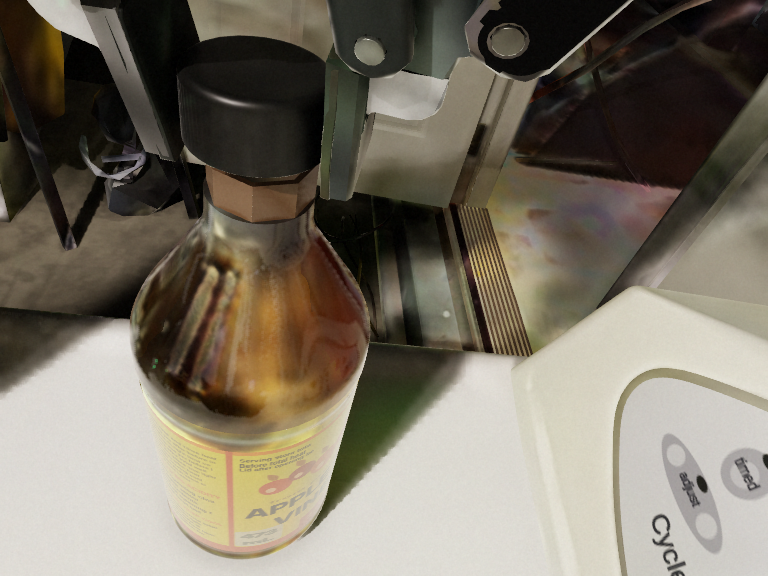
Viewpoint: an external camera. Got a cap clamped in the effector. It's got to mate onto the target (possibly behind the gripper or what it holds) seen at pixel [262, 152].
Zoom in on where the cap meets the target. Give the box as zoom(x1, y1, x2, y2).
zoom(120, 0, 380, 260)
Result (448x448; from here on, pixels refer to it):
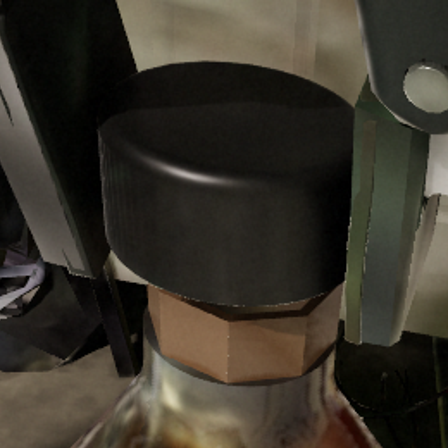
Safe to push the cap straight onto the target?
No. Move the cap 1 mm right and 2 mm farther from the camera. Then guide it straight on.
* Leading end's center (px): (238, 235)
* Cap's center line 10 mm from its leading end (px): (239, 159)
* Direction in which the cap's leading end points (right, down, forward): [-0.18, 0.69, 0.70]
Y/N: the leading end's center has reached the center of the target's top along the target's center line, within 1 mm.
No
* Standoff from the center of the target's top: 6 mm
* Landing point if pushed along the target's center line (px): (237, 273)
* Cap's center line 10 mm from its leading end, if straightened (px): (240, 160)
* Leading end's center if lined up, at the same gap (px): (247, 225)
